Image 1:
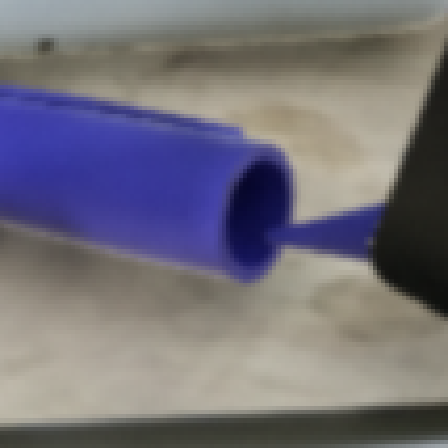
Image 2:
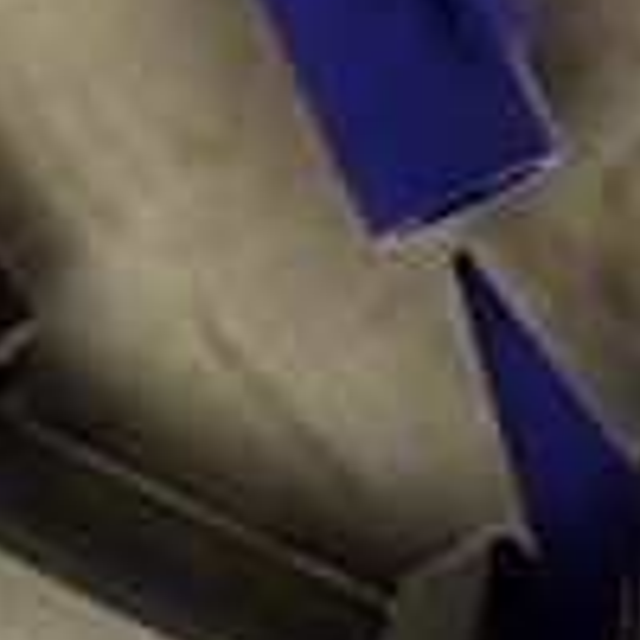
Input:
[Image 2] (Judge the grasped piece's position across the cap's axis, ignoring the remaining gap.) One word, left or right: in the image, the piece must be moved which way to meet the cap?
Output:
right

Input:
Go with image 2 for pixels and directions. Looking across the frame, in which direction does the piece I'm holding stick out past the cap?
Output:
To the left.

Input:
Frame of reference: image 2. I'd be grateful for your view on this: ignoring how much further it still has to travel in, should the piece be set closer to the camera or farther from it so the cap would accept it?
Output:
closer

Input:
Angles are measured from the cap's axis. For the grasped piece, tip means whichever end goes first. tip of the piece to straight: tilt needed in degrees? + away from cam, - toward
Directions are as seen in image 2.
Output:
-12°
